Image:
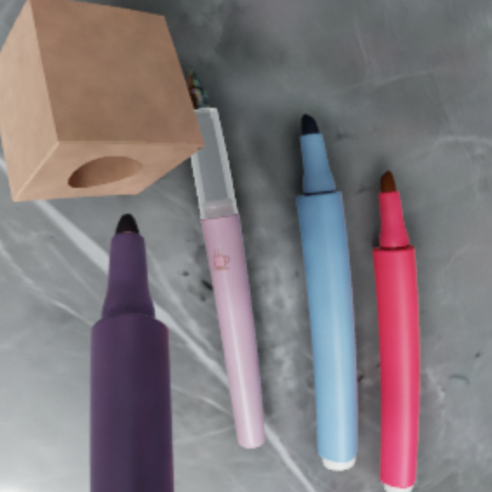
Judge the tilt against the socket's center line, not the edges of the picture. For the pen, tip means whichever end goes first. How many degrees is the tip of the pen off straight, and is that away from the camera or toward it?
18°, away from the camera
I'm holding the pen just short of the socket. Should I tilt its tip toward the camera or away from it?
Toward the camera.
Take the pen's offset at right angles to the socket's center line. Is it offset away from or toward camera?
Toward
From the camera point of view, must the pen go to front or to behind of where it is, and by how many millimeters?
To behind, 2.8 mm
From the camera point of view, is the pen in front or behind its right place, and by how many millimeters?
In front, 2.8 mm
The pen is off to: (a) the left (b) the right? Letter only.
b
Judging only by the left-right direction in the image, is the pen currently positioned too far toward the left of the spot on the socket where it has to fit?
No
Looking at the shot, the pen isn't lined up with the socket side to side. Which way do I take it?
Left
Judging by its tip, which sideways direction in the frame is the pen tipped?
Right
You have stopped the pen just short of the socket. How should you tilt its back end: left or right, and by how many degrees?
Right, 11°
